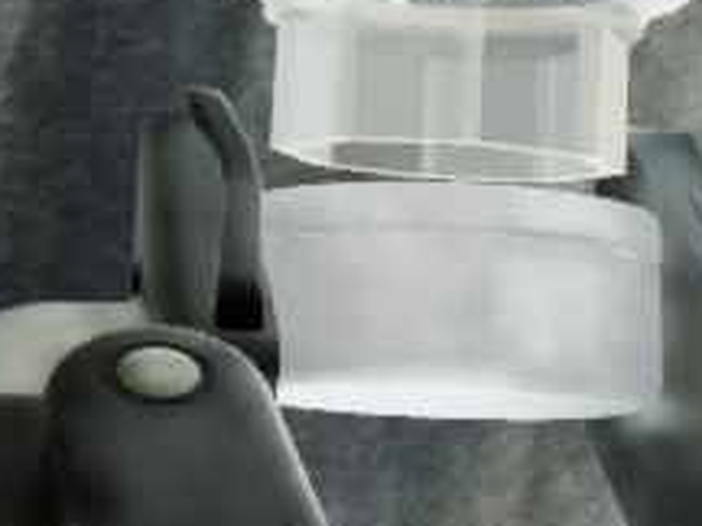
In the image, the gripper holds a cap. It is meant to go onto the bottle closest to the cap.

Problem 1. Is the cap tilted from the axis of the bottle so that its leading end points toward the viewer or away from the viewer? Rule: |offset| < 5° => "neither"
neither

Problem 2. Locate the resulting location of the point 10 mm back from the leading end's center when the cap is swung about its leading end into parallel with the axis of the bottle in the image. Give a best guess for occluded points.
(433, 369)

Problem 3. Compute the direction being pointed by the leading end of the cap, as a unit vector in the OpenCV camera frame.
[0.05, -0.96, 0.29]

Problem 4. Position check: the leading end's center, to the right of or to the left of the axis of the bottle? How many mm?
0.4 mm left

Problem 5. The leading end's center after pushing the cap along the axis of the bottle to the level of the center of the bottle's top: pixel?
(442, 164)

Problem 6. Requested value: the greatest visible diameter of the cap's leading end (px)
435

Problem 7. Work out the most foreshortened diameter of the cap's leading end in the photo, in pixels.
66

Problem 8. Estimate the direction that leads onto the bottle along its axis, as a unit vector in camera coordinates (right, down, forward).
[0.07, -0.97, 0.23]

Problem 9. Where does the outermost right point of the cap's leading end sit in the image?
(659, 223)

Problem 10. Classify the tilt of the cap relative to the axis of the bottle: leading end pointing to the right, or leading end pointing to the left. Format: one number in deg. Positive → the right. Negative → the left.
-2

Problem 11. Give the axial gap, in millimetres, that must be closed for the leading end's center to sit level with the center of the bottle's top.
3.5 mm

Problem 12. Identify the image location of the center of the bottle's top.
(448, 161)

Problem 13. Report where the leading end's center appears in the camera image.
(440, 216)
